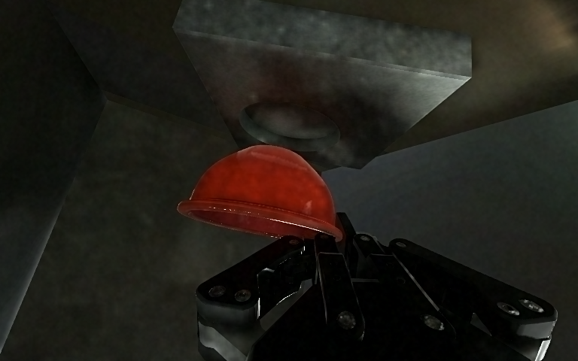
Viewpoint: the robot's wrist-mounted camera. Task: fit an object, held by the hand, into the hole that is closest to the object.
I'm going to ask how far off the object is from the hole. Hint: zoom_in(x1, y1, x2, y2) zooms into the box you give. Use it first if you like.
zoom_in(190, 40, 430, 280)
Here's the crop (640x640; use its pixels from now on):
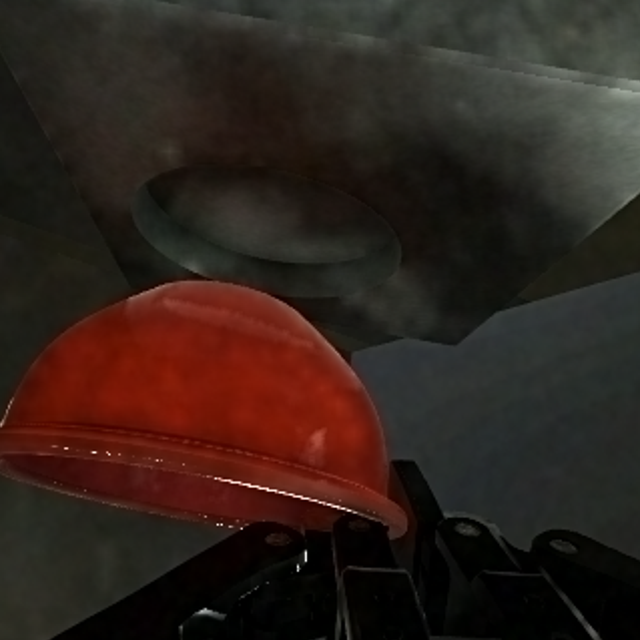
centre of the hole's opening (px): (265, 244)
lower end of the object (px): (227, 320)
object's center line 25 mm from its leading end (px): (211, 402)
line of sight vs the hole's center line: 65 degrees
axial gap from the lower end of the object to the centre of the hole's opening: 25 mm
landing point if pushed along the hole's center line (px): (244, 241)
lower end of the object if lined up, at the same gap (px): (249, 323)
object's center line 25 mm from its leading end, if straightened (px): (210, 403)
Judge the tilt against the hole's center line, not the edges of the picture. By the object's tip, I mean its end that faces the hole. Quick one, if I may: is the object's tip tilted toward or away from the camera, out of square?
Away
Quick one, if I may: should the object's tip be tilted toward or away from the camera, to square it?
Toward
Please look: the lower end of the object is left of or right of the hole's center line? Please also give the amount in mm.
6 mm left
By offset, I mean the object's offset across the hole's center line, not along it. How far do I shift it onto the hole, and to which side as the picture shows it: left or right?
6 mm to the right
